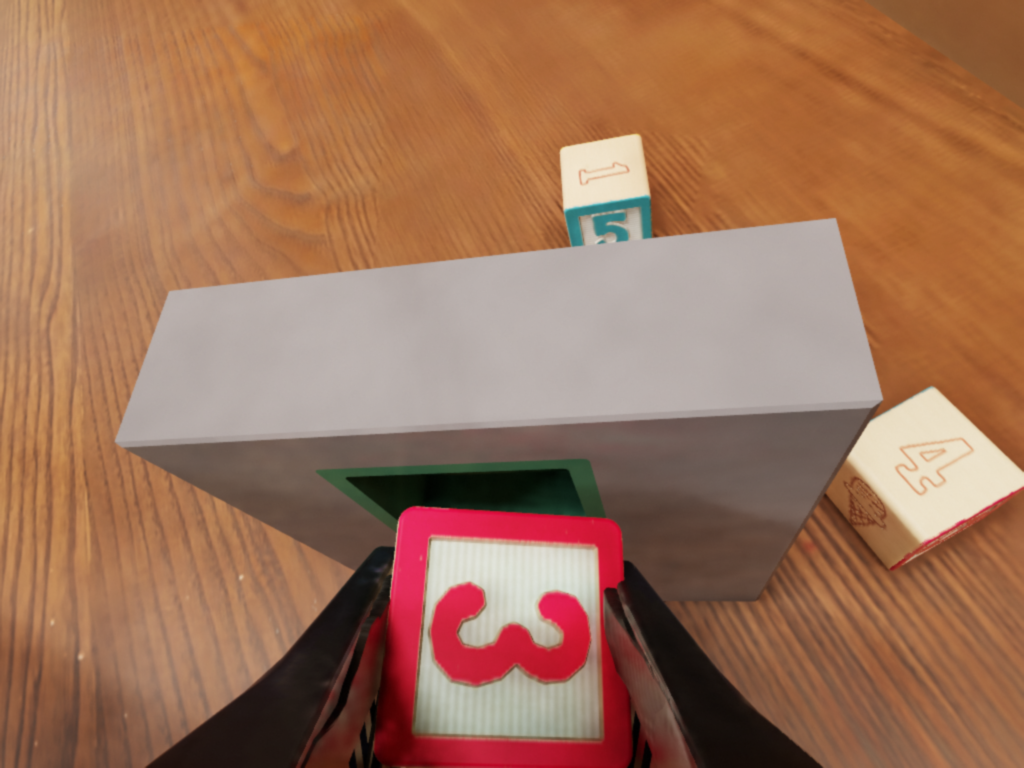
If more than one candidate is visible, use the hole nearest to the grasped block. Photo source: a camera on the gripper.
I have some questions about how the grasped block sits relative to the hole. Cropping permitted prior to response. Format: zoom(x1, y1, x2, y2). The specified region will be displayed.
zoom(160, 138, 790, 768)
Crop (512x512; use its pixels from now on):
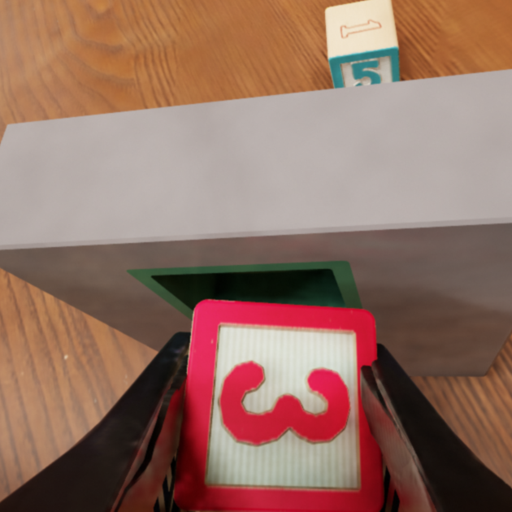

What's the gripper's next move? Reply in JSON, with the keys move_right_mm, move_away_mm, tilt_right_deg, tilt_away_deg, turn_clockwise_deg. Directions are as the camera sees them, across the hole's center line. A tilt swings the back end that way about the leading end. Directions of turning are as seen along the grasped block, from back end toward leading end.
{"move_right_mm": -3.4, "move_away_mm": 11.4, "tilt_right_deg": -1, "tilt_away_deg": -1, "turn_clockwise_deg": -19}

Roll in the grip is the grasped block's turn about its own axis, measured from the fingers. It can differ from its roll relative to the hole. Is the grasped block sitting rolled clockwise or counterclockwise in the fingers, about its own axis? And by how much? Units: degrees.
Clockwise, 6 degrees

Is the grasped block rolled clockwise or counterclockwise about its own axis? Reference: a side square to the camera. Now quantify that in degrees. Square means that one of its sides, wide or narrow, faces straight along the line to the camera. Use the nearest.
Clockwise, 6 degrees
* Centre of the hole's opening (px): (261, 302)
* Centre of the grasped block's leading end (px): (277, 326)
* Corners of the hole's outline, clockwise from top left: (148, 275), (331, 268), (352, 323), (211, 325)
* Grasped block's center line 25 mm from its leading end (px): (271, 475)
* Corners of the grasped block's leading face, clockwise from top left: (195, 297), (375, 308), (336, 347), (200, 339)
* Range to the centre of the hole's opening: 11.5 cm
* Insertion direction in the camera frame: [0.04, -0.88, 0.47]
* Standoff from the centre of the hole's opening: 8 mm
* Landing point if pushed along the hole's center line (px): (279, 285)
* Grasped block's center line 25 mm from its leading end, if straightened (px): (269, 475)
